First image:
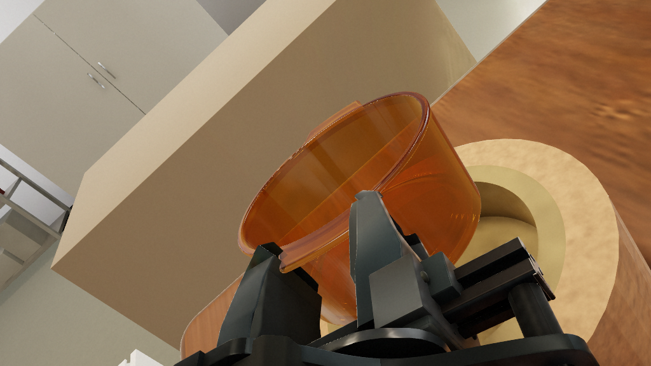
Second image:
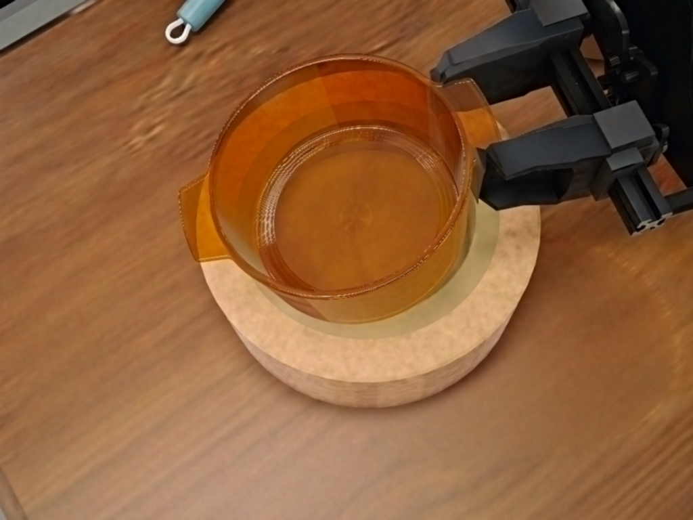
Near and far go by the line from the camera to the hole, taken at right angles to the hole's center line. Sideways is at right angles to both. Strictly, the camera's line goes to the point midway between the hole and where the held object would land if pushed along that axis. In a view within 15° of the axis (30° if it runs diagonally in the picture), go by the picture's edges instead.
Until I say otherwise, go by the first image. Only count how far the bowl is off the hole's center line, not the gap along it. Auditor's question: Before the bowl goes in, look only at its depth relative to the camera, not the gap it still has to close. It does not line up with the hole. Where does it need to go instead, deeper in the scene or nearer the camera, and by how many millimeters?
Nearer the camera, 9 mm
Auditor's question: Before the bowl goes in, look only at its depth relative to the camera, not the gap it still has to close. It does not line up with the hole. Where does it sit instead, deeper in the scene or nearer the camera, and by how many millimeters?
Deeper in the scene, 9 mm
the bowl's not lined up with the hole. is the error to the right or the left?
to the left
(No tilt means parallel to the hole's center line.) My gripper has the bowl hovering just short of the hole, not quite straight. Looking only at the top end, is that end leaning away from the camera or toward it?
Away from the camera.
